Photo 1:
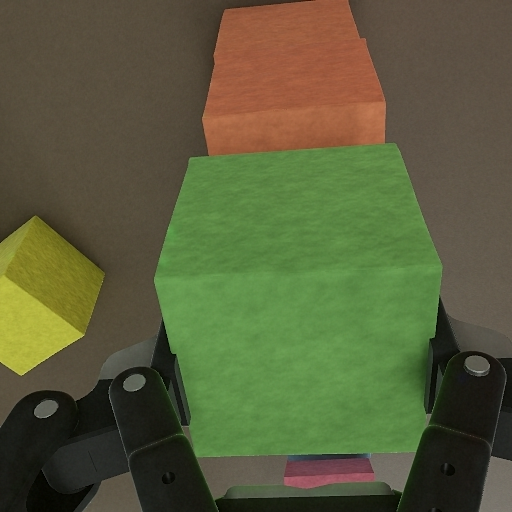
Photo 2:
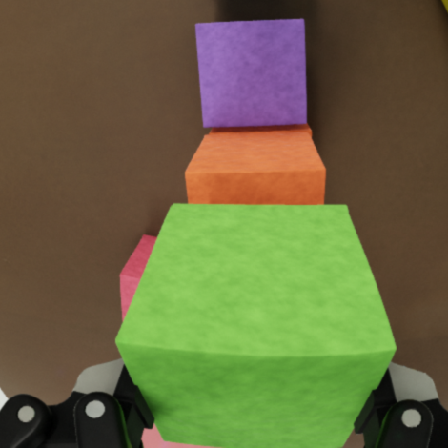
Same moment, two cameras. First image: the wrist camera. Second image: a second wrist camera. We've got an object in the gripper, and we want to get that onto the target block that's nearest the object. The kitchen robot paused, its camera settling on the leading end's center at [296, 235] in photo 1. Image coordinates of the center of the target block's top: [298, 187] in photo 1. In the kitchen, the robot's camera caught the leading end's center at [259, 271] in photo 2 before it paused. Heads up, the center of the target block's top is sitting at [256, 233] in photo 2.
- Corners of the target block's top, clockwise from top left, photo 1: [199, 116], [387, 99], [383, 248], [227, 258]
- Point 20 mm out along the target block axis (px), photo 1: [299, 219]
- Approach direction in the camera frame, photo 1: [0.04, -0.64, 0.77]
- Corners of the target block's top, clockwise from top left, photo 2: [183, 172], [326, 168], [318, 283], [197, 285]
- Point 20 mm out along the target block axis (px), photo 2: [256, 257]
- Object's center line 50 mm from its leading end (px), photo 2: [254, 380]
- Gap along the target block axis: 29 mm
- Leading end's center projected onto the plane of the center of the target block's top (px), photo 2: [259, 233]
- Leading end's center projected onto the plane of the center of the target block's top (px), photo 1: [295, 187]

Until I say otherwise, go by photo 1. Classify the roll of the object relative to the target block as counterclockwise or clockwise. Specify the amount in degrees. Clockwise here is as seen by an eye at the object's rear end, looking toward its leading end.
Clockwise, 1.4 degrees

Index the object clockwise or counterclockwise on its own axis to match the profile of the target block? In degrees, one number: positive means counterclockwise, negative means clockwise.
1.4

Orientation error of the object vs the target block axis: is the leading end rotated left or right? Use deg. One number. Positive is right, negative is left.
-0.9

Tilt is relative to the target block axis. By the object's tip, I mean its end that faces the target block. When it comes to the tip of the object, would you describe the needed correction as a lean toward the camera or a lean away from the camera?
Toward

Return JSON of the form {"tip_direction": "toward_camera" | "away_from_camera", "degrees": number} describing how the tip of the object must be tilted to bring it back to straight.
{"tip_direction": "toward_camera", "degrees": 4.3}

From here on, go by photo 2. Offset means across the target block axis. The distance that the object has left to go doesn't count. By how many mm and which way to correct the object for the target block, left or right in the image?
1 mm left

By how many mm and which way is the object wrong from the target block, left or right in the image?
1 mm right
